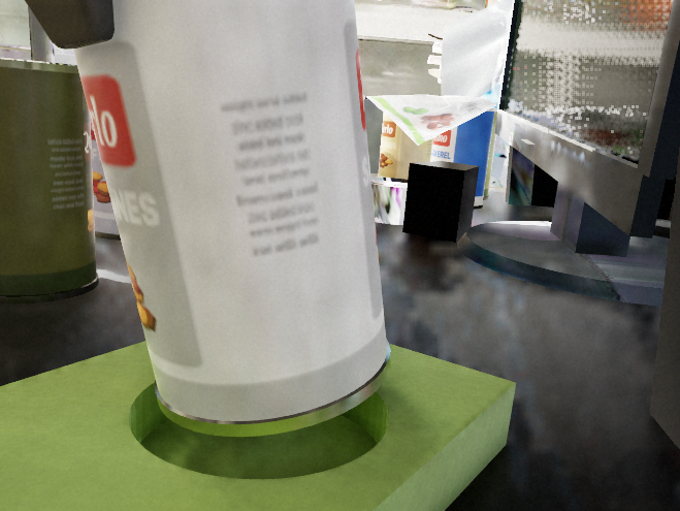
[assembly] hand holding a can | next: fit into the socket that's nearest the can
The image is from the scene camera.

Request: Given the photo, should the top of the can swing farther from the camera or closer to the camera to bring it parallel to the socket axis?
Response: farther
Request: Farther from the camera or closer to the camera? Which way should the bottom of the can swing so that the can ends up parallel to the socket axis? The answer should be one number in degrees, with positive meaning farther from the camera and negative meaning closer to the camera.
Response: -4
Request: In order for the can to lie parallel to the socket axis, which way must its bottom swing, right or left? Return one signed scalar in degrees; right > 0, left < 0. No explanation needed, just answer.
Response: -11
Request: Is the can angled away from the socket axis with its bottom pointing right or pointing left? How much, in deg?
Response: 11° right
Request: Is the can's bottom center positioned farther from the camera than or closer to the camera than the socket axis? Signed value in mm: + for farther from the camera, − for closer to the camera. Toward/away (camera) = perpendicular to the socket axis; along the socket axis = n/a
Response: 8
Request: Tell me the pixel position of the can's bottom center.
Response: (276, 369)
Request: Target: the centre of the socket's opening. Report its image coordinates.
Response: (263, 407)
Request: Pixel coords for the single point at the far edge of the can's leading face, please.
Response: (276, 324)
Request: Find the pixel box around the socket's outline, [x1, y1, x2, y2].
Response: [128, 358, 389, 478]
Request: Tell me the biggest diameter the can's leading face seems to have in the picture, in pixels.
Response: 237
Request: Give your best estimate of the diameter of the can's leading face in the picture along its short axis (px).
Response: 108
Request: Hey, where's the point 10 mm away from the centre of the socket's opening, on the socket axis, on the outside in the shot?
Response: (265, 365)
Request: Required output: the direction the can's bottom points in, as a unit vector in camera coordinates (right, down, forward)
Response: [0.09, 0.92, 0.37]
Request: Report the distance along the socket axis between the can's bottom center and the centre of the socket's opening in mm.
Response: 5 mm
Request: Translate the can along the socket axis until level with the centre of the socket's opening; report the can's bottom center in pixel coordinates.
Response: (275, 391)
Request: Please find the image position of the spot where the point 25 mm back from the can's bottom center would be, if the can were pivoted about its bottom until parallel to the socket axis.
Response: (281, 265)
